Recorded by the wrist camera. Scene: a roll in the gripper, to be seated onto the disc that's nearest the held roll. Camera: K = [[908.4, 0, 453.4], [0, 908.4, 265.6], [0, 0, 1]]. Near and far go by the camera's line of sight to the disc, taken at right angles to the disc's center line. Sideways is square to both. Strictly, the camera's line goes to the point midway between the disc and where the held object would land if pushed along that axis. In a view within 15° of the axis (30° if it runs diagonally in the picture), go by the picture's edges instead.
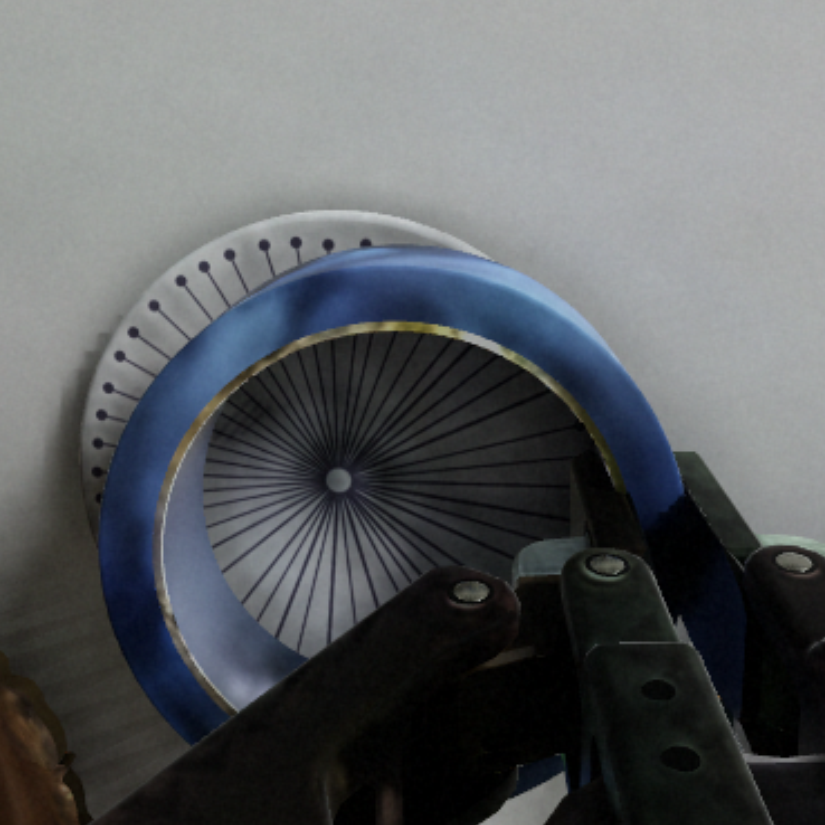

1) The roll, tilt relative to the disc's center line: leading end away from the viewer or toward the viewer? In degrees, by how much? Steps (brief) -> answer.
Leading end at [401, 497]
20 mm back along its center line: [395, 546]
If it were straight, that would be at [385, 546]
The difference has a component of 3.6 px toward the viewer
At about 5.68 px/mm, that's 3.6 / 5.68 = 0.6 mm
Its rear end leans asin(0.6 / 20) = 2° that way, so its leading end points away from the viewer
Answer: Away, 2°

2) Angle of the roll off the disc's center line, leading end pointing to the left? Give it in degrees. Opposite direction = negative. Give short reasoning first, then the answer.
Leading end at [401, 497]
20 mm back along its center line: [395, 546]
If it were straight, that would be at [385, 546]
The difference has a component of 9.0 px to the right
At about 6.1 px/mm, that's 9.0 / 6.1 = 1.5 mm
Its rear end leans asin(1.5 / 20) = 4° that way, so its leading end points to the left
Answer: 4

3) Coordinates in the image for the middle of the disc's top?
[337, 481]

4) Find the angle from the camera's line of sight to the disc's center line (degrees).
25°

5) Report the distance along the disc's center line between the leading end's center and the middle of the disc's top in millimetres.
4.7 mm

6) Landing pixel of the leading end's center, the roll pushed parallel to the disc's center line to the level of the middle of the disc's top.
[404, 487]
